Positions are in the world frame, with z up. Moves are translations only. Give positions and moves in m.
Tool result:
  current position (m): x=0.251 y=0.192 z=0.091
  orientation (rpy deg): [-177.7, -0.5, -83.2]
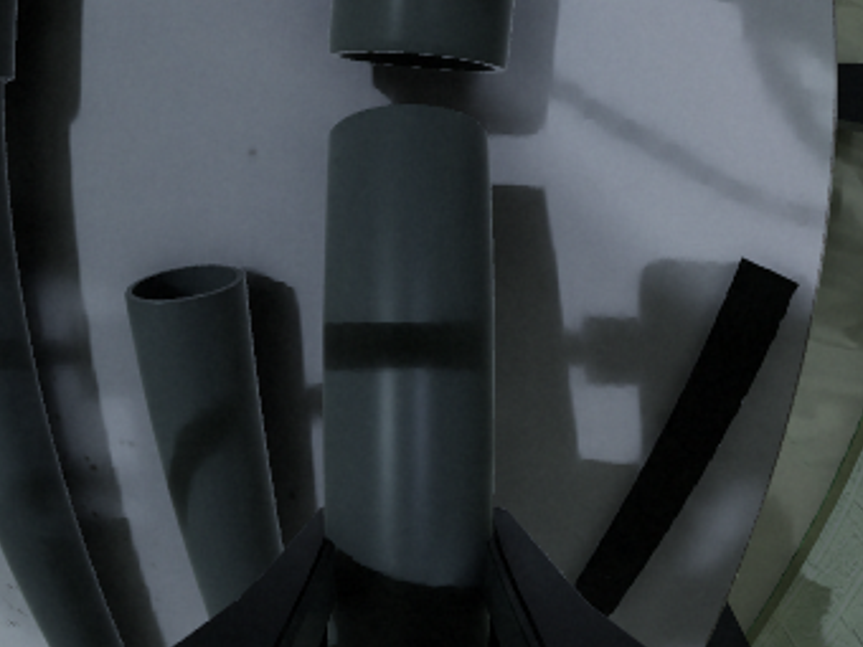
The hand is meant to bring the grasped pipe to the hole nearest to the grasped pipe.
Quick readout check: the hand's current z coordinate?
0.091
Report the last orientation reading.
[-177.7, -0.5, -83.2]
